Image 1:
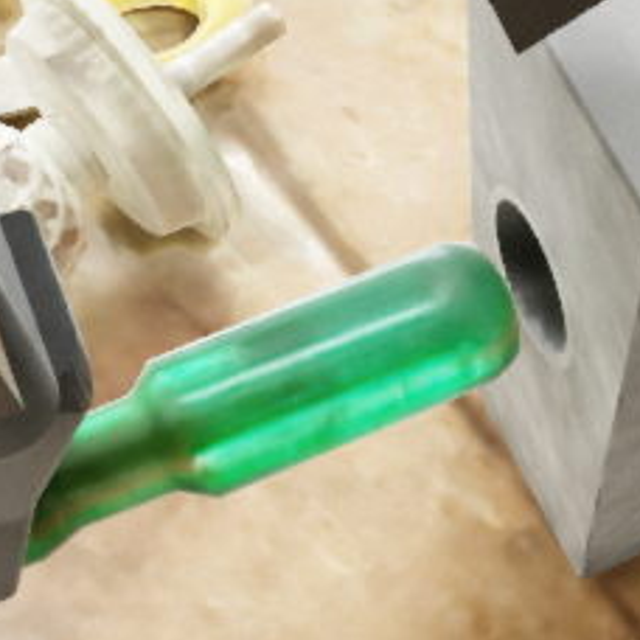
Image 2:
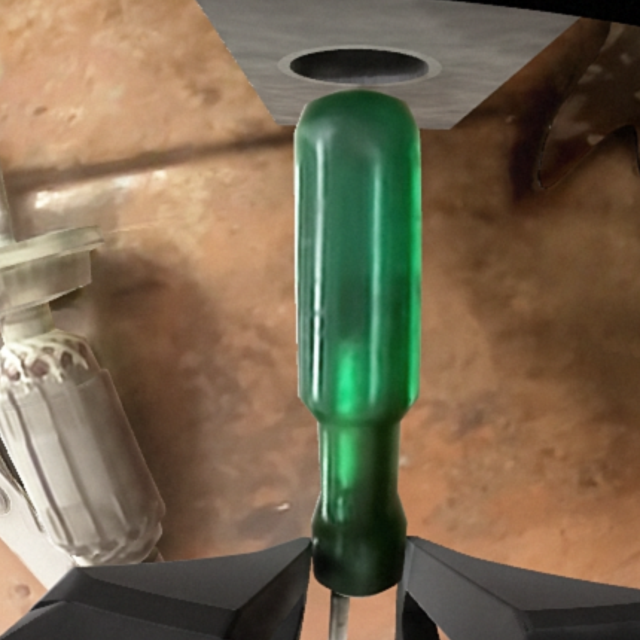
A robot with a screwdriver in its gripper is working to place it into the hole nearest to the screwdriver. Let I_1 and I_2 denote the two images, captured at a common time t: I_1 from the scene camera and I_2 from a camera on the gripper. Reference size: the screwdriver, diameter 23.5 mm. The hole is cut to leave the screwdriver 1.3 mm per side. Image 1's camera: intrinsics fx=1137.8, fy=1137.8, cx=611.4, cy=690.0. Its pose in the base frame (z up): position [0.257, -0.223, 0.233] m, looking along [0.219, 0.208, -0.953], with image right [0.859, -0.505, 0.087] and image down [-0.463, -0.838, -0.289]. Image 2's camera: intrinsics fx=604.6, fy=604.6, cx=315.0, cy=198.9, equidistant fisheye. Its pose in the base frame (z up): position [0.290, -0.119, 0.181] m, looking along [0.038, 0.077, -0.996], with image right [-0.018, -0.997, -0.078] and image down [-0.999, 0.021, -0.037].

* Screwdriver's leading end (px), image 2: (356, 92)
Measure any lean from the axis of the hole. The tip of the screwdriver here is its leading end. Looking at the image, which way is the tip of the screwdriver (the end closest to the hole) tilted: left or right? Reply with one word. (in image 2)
left
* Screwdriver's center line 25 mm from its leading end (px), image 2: (357, 224)
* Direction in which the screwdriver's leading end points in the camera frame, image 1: [0.86, -0.44, 0.24]
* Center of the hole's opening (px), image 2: (359, 68)
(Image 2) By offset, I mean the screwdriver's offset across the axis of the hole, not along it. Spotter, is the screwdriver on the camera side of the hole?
No
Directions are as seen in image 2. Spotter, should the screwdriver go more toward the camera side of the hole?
Yes
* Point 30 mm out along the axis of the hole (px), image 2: (356, 229)
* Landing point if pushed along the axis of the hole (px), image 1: (528, 288)
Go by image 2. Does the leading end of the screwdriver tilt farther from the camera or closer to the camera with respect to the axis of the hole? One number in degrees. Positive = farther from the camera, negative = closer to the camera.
1
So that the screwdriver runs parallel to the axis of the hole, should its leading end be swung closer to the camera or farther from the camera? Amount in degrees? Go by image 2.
1 deg closer
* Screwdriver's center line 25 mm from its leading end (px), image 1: (371, 351)
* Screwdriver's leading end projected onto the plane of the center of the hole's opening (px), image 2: (356, 71)
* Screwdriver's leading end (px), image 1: (507, 296)
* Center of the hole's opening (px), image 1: (530, 280)
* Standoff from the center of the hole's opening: 4.0 mm
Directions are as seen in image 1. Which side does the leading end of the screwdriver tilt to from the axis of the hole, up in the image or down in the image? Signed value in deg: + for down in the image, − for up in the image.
-1
